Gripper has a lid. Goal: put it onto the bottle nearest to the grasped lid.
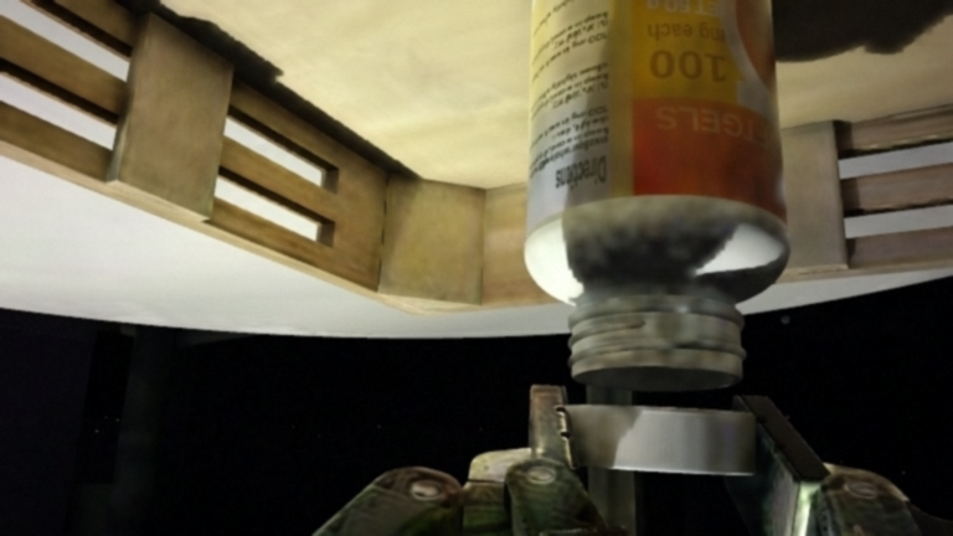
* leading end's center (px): (653, 410)
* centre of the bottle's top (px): (655, 380)
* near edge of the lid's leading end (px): (652, 406)
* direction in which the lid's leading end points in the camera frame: [0.05, -0.98, 0.21]
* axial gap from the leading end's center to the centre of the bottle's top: 6 mm
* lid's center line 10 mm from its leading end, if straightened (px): (654, 460)
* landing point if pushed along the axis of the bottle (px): (652, 380)
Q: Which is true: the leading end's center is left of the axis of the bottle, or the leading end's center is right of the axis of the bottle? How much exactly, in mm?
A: 1 mm left
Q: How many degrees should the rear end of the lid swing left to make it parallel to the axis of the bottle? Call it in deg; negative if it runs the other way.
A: -1
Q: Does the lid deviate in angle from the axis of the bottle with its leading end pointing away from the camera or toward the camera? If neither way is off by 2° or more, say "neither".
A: toward
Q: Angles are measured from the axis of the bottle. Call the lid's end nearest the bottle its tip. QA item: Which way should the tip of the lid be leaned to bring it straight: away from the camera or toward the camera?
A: The tip should be leaned 4° away from the camera.
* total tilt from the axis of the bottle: 4°
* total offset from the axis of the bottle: 1 mm
